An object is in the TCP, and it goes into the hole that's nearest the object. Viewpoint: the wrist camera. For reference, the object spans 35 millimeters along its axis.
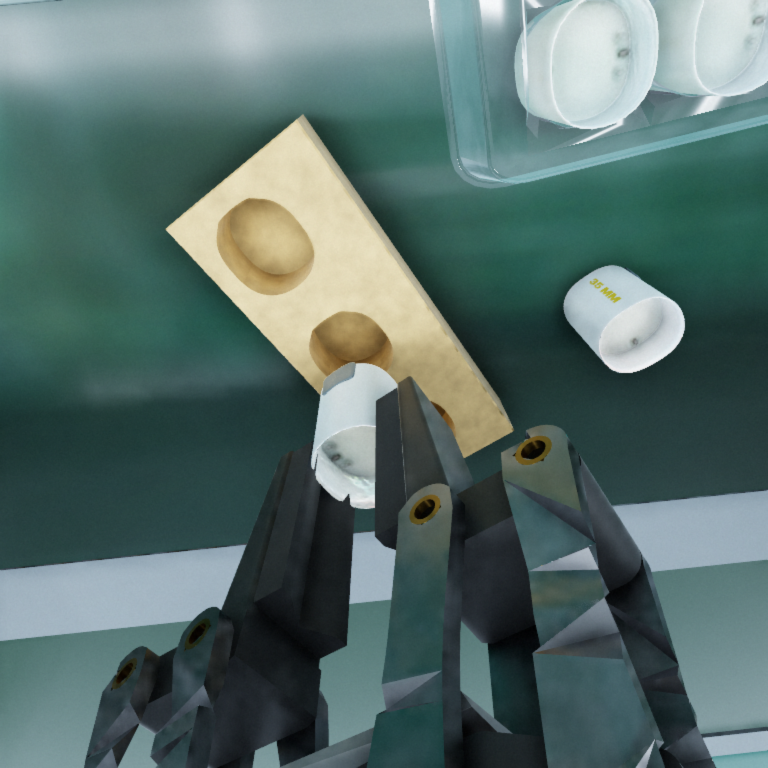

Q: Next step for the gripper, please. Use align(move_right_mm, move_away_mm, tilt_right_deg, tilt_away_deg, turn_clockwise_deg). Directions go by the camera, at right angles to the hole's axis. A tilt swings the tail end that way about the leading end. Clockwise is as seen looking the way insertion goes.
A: align(-3.6, -6.9, 1, 1, 0)
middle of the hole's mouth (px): (351, 350)
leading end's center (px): (363, 399)
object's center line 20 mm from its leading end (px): (363, 434)
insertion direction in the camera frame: [-0.06, -0.52, 0.85]
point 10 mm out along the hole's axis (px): (351, 364)
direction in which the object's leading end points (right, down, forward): [-0.05, -0.52, 0.86]
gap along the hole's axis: 22.0 mm
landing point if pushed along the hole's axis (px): (361, 366)
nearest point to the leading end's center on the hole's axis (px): (351, 381)
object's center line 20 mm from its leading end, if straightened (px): (365, 435)
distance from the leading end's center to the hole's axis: 7.8 mm
